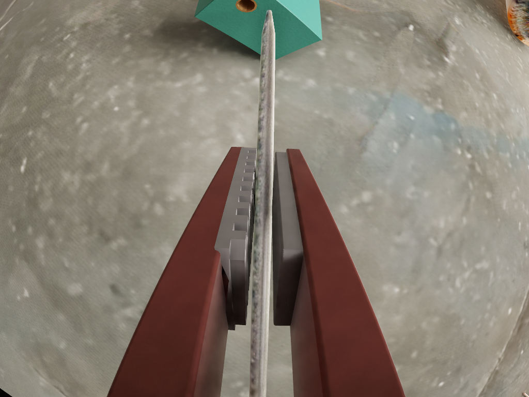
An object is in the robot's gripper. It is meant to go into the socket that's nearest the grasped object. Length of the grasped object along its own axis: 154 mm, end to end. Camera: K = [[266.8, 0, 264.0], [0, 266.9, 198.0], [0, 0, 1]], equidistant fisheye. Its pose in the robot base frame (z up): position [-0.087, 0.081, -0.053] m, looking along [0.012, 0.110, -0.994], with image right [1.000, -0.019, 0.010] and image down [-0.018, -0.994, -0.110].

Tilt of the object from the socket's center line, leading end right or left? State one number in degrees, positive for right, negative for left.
-1
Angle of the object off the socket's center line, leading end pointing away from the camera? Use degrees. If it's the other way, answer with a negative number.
2
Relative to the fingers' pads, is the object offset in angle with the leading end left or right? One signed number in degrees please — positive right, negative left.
-1
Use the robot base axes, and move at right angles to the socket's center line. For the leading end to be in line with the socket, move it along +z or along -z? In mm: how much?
2.1 mm -z
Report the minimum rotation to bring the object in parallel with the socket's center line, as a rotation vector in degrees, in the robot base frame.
[2, 0, -1]
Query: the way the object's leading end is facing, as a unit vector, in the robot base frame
[0.05, 1.00, -0.03]
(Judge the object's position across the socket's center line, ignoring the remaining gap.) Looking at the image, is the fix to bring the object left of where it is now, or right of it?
The fix is to bring it left.
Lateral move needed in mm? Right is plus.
-9.9 mm
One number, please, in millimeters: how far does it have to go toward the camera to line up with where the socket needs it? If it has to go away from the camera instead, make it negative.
-2.9 mm
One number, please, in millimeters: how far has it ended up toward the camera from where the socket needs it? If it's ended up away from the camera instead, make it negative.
+2.9 mm
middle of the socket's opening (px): (246, 5)
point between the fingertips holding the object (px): (264, 180)
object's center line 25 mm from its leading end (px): (268, 55)
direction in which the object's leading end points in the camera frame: [0.03, -0.99, 0.14]
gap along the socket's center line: 6.0 mm
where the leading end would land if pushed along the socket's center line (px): (269, 2)
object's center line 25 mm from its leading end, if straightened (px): (266, 56)
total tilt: 2°
